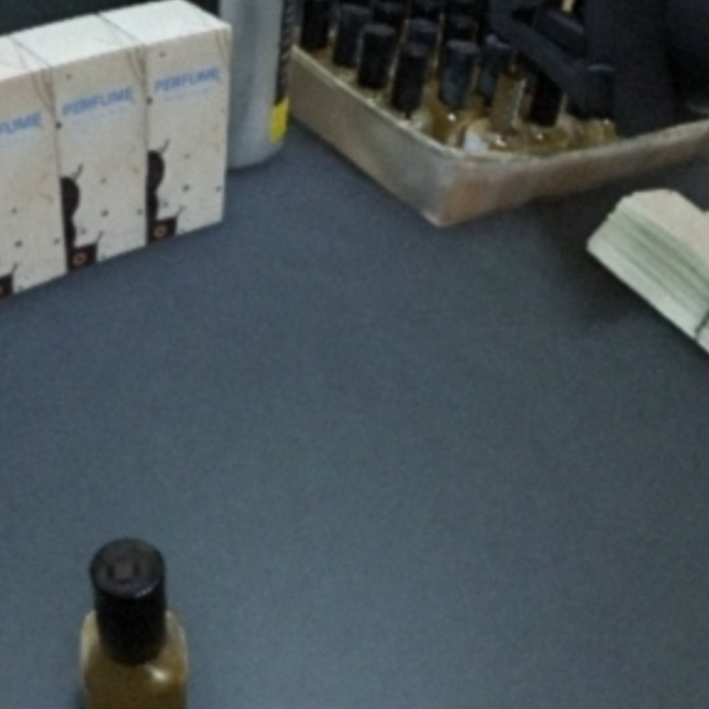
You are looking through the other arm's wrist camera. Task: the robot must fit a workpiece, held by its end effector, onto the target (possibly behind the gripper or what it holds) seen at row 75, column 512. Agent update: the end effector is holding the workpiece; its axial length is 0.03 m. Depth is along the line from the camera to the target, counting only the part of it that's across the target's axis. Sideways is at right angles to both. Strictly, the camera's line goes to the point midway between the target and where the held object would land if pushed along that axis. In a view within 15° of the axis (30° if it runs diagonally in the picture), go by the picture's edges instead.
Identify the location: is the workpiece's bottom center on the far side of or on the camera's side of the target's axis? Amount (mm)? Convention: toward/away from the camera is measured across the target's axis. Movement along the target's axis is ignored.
Hard to tell from this view: probably between 9.0 mm to the camera's side and 5.0 mm to the far side. A closer look or another angle would help.
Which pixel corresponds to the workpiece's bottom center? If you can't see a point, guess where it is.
(512, 41)
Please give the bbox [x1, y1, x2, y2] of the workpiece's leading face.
[495, 33, 529, 48]
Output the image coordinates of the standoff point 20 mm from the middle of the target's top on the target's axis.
(521, 35)
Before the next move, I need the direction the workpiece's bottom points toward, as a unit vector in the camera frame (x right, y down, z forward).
[-0.01, 0.60, 0.80]
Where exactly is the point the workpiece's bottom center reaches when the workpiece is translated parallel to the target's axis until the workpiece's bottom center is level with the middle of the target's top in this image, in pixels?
(505, 71)
